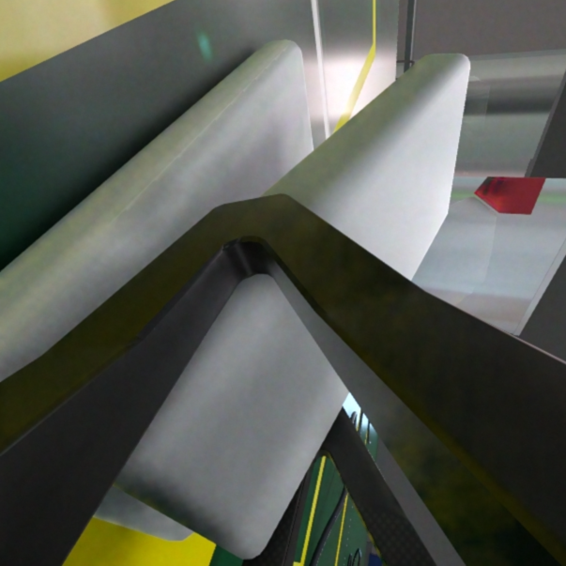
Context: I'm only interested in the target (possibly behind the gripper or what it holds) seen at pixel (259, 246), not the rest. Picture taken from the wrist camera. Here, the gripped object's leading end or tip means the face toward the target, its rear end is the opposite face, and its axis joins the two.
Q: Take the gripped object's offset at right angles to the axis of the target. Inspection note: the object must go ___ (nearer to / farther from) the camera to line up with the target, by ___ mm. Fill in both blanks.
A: Nearer to, 3 mm

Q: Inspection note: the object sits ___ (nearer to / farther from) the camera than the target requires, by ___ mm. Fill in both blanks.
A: Farther from, 3 mm

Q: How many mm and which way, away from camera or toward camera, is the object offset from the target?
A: 3 mm away from the camera.

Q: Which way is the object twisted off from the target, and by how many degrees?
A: Clockwise, 2°

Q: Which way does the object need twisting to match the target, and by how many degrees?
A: Counterclockwise, 2°

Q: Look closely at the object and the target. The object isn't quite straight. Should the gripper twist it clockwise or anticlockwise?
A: anticlockwise

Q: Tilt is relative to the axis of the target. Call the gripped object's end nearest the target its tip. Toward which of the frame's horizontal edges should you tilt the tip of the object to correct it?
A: Toward the bottom edge

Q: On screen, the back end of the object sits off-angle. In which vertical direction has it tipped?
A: Down

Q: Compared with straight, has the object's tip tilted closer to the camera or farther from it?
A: Farther from the camera.

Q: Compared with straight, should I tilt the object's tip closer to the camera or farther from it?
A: Closer to the camera.

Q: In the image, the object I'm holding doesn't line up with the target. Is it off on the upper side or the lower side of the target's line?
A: upper

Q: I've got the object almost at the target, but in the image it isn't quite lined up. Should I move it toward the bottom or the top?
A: bottom

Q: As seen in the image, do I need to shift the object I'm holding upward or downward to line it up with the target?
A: downward
